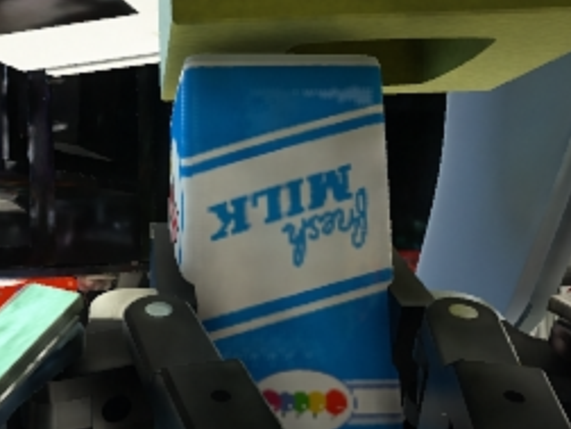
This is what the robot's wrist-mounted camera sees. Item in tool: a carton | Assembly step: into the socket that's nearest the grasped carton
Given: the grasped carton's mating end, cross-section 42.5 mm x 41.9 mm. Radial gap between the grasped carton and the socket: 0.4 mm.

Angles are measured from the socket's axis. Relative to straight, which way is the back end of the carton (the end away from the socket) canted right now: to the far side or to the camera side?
Camera side
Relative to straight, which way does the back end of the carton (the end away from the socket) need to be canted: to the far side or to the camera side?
Far side
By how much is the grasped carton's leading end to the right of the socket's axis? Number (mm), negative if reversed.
-21.9
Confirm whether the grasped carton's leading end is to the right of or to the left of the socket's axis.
Left
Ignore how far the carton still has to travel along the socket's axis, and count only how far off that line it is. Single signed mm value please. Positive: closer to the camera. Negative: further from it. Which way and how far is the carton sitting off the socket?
6.6
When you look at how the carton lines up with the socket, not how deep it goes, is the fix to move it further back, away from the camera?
Yes
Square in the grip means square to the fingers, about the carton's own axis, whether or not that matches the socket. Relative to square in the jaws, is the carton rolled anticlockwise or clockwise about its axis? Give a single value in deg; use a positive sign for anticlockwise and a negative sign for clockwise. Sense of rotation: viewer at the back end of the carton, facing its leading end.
0
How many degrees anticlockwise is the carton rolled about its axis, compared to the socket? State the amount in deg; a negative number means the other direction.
-2
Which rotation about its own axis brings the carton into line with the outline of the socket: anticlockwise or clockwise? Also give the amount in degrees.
Anticlockwise, 2°
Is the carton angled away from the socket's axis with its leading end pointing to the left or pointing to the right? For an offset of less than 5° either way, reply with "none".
none
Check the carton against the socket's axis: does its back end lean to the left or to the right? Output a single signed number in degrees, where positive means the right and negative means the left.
1
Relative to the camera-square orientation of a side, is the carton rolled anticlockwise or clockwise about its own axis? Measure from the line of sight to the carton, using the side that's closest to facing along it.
Clockwise
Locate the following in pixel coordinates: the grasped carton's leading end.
[264, 89]
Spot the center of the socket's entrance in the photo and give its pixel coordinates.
[366, 66]
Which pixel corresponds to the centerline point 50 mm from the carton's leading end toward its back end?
[272, 319]
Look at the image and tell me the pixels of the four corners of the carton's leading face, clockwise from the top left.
[183, 50], [382, 51], [328, 119], [170, 119]
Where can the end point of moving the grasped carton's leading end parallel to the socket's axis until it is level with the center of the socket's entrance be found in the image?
[263, 68]
